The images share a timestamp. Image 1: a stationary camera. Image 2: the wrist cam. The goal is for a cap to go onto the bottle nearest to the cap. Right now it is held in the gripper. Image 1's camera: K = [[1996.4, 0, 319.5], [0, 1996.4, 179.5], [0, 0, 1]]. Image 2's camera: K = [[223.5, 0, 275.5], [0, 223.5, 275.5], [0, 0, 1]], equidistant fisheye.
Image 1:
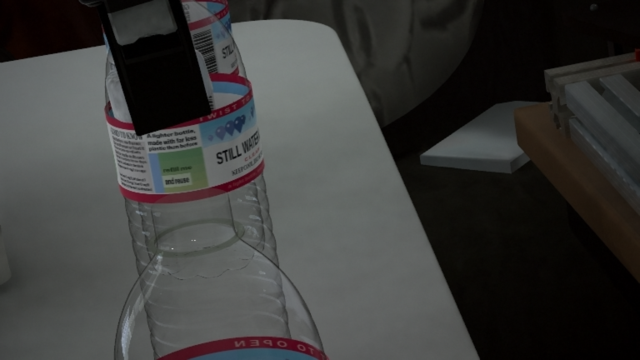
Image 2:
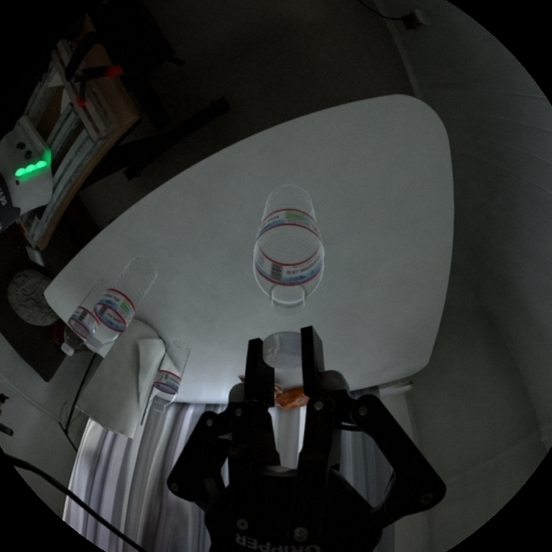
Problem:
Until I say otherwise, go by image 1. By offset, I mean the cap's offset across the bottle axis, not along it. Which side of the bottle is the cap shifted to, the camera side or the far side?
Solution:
The far side, 1.1 mm.

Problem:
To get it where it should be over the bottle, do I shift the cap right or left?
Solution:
right

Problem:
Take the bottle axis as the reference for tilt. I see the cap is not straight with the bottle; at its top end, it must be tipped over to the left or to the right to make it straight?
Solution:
It must be tipped to the right.

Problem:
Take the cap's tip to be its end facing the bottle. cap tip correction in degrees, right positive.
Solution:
-6

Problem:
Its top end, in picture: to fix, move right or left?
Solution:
right
